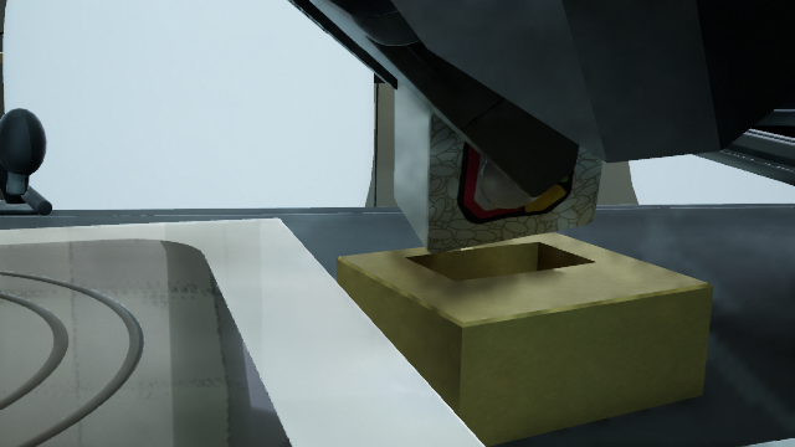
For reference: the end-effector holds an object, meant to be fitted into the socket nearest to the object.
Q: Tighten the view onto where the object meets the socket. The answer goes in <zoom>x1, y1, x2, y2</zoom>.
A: <zoom>220, 0, 620, 400</zoom>
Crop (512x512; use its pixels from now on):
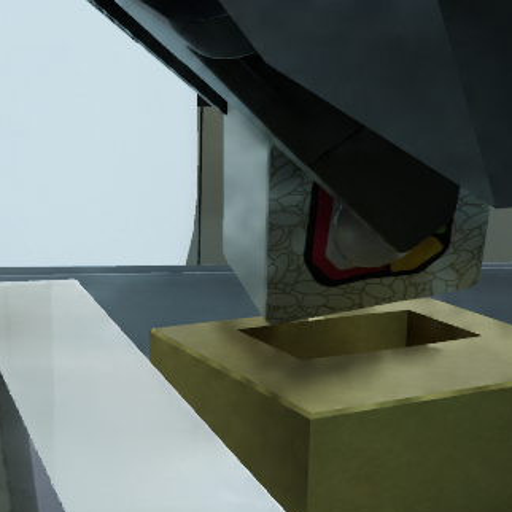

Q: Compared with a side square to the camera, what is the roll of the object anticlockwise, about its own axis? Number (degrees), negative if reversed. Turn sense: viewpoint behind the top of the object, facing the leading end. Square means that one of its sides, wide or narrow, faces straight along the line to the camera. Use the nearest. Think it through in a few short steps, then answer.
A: Across its leading end, its midline runs from (242, 293) to (449, 255)
Square to the camera, that would run from (237, 266) to (462, 281)
So it's rolled about 26° anticlockwise
Final answer: 26

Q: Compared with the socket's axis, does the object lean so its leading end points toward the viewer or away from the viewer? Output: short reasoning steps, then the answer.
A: If it were straight, the object would be seen about 78° from end-on
It's seen about 58° from end-on
Its top leans 78 - 58 = 20° toward the viewer, so its leading end points away from the viewer
Final answer: Away

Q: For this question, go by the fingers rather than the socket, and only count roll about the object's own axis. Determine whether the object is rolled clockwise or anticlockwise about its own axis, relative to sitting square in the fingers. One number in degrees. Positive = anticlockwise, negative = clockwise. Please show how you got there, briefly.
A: Across its leading end, its midline runs from (242, 293) to (449, 255)
Square in the fingers, that would run from (252, 304) to (438, 246)
So it's rolled about 11° clockwise
Final answer: -11

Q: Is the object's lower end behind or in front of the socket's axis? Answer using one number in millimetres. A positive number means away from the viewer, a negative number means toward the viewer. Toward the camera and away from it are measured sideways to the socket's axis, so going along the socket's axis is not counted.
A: -10.9

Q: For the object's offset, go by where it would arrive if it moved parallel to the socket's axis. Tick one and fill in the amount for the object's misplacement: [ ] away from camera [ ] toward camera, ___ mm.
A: Toward camera, 10.9 mm

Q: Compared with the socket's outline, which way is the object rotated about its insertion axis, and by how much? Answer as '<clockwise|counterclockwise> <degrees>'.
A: clockwise 10

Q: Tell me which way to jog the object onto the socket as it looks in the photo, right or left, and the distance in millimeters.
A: Right, 2.2 millimeters

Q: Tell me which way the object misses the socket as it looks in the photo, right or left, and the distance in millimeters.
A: Left, 2.2 millimeters
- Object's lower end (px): (348, 274)
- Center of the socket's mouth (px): (359, 332)
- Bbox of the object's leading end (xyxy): [222, 227, 479, 328]
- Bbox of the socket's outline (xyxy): [234, 309, 485, 360]
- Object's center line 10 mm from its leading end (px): (352, 219)
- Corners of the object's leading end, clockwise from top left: (222, 261), (422, 227), (479, 287), (264, 328)
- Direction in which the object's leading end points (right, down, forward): [0.00, 0.84, 0.54]
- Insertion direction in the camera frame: [-0.02, 0.98, 0.21]
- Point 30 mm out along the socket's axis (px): (368, 157)
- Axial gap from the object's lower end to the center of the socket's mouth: 12.4 mm
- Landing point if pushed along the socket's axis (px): (345, 348)
